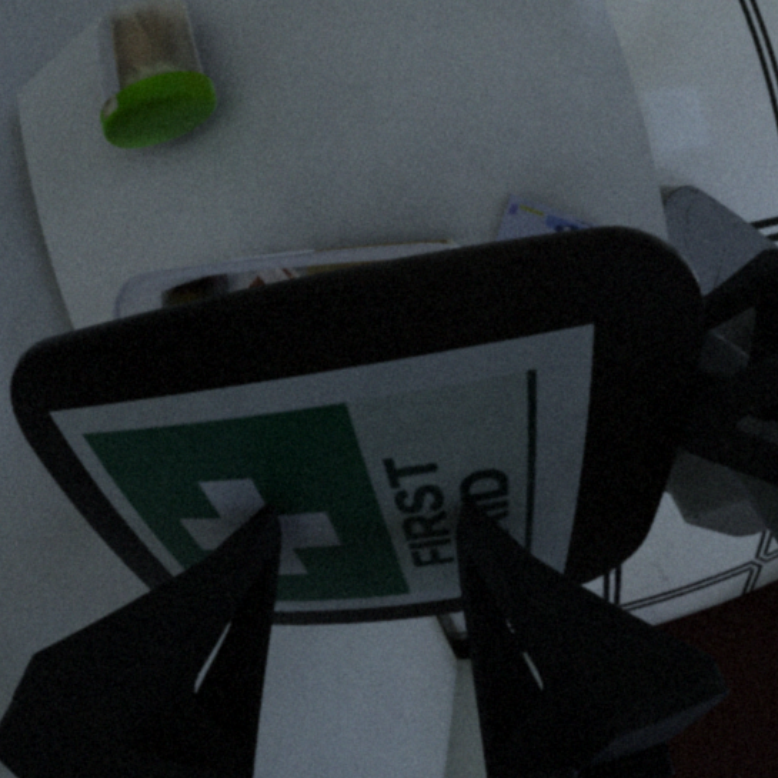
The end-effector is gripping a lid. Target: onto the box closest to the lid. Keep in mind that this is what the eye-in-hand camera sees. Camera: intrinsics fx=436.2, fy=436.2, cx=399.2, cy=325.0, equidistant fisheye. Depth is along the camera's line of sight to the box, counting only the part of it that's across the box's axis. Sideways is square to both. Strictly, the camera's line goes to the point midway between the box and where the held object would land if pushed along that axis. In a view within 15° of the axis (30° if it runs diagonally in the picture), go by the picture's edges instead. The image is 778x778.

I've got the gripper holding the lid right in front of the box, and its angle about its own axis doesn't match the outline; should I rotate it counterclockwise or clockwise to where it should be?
Rotate it 5° clockwise.
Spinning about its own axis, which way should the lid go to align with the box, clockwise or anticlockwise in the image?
It should go clockwise.
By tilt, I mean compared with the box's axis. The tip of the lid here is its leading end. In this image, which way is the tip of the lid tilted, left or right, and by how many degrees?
Left, 13 degrees
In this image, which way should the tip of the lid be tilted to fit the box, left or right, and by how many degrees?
Right, 13 degrees
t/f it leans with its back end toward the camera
false
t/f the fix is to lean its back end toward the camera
true
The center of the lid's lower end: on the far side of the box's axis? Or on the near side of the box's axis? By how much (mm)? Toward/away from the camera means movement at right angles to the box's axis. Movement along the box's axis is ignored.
Near side, 28.6 mm
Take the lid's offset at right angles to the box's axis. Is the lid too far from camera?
No
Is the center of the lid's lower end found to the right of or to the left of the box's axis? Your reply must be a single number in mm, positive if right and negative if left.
35.1
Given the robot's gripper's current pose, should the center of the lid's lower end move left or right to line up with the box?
Left
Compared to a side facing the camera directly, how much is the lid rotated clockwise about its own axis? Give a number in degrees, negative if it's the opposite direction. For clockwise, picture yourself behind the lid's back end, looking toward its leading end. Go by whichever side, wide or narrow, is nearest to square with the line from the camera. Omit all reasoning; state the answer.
-16
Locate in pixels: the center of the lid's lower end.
[350, 506]
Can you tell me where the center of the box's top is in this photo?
[285, 408]
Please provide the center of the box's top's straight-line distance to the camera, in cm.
18.9 cm
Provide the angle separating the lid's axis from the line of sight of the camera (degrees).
51°
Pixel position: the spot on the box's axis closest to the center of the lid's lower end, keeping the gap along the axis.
[214, 500]
